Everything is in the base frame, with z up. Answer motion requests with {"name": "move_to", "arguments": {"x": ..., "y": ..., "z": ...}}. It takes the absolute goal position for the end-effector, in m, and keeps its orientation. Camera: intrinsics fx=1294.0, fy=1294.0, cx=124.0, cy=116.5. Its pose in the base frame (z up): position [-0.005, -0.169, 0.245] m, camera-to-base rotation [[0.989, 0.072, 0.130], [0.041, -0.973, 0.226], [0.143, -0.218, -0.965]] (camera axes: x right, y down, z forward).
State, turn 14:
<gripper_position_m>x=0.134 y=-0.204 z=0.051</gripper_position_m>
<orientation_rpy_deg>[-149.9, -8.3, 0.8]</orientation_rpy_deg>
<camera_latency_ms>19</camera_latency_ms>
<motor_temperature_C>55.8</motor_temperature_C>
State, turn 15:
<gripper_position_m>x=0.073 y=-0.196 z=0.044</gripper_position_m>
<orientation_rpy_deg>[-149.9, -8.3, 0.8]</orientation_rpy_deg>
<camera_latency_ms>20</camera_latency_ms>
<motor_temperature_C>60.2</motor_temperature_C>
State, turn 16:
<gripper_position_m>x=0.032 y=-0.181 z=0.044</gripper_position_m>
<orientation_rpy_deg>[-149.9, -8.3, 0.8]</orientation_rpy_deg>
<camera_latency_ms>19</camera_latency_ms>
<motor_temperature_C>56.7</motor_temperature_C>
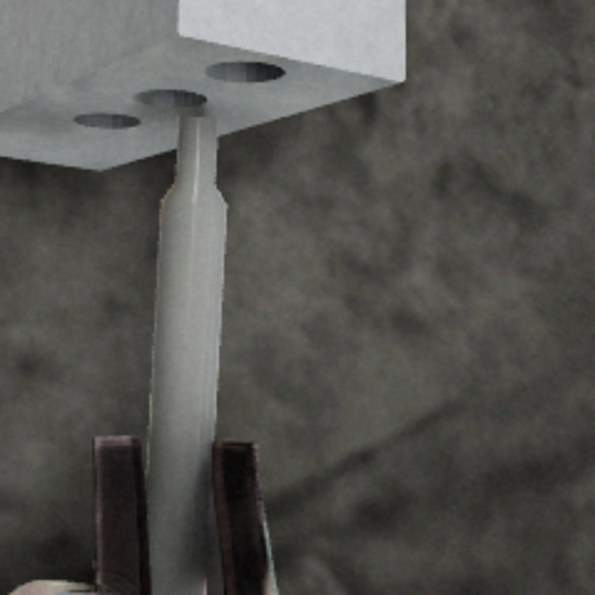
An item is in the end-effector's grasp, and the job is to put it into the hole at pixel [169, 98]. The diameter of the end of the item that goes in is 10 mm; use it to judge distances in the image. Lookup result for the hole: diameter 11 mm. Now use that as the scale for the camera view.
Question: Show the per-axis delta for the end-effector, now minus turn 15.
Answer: x=-0.041 y=0.015 z=0.000
